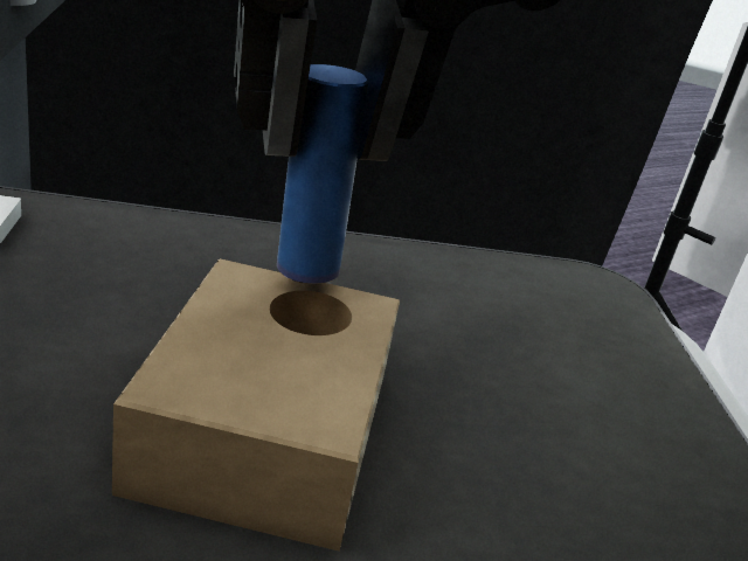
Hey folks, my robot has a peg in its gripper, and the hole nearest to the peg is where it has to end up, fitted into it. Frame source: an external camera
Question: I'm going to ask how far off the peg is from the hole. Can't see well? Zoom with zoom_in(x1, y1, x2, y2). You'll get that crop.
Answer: zoom_in(80, 40, 460, 420)
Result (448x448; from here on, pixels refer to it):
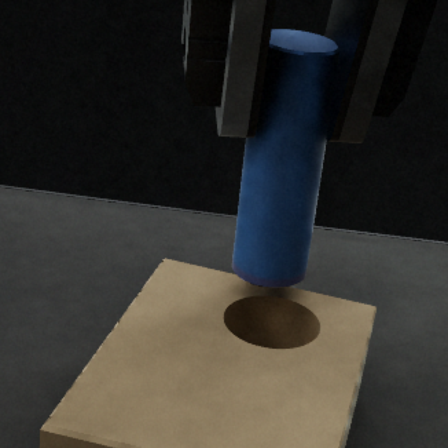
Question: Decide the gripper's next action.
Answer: Move the peg 2.3 mm right and 12.0 mm to the near side. Then guide it straight in.
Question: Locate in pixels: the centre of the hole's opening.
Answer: (272, 321)
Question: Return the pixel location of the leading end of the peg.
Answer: (268, 271)
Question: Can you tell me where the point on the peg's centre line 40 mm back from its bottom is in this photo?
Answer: (292, 90)
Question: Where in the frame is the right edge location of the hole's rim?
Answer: (320, 328)
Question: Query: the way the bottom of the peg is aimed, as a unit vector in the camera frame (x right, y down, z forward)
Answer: [-0.15, 0.87, 0.46]
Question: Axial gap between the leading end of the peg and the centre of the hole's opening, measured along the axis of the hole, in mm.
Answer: 4.9 mm
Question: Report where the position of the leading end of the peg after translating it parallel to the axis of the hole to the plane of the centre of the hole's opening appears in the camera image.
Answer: (265, 290)
